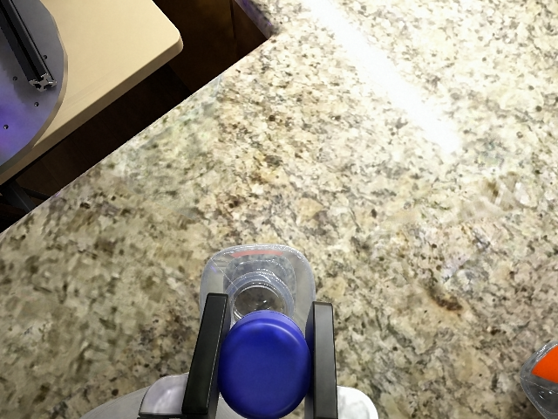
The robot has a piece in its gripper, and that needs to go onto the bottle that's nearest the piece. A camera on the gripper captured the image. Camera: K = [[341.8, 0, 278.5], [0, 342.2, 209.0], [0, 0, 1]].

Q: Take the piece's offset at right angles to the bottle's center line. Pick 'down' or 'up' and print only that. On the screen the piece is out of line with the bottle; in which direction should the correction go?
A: up
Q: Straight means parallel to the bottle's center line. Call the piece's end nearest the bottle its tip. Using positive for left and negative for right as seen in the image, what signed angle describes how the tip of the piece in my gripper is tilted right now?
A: -2°
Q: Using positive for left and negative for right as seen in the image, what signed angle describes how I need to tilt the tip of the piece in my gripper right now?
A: 2°
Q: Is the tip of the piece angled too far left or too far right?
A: Too far right
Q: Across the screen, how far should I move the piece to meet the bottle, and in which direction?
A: 3.2 mm to the left
